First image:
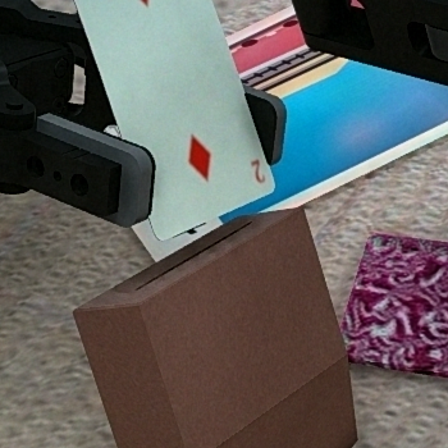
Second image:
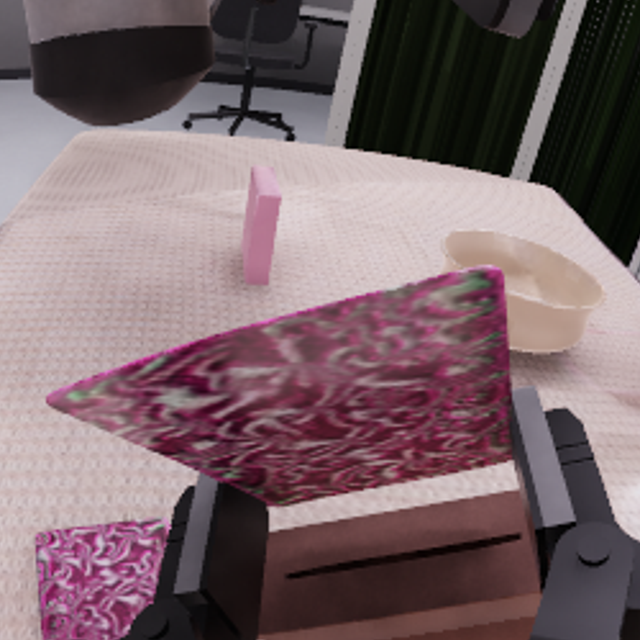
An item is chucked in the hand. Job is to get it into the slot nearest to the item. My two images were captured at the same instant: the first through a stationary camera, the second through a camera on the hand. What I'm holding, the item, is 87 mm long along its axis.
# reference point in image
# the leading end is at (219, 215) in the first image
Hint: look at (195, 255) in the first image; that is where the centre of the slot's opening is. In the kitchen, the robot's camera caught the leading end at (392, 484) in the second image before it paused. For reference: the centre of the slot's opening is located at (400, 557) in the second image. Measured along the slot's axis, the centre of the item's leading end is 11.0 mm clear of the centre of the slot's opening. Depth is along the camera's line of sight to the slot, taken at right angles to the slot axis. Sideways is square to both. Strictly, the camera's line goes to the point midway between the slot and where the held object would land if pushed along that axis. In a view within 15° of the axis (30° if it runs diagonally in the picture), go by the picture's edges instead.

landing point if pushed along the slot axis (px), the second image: (398, 498)
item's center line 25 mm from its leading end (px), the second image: (368, 459)
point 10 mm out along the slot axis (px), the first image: (185, 222)
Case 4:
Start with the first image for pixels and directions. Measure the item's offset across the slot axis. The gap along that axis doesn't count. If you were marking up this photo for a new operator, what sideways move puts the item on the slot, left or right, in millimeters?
Left, 10 mm
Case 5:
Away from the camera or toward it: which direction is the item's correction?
Away from the camera.
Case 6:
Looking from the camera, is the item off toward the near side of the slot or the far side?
Near side
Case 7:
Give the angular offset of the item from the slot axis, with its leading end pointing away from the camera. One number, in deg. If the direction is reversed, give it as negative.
-7
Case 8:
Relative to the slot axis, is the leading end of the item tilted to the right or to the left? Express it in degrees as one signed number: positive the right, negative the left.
2
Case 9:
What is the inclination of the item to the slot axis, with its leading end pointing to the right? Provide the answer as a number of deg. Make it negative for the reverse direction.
2
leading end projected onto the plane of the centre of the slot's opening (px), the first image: (230, 251)
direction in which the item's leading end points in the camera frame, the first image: [0.33, 0.94, 0.11]
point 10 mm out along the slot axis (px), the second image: (395, 548)
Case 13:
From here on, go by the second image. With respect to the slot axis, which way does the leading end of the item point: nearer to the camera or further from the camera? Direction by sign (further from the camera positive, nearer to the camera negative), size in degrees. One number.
4
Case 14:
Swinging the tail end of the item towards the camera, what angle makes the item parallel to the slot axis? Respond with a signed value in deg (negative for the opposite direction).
-4
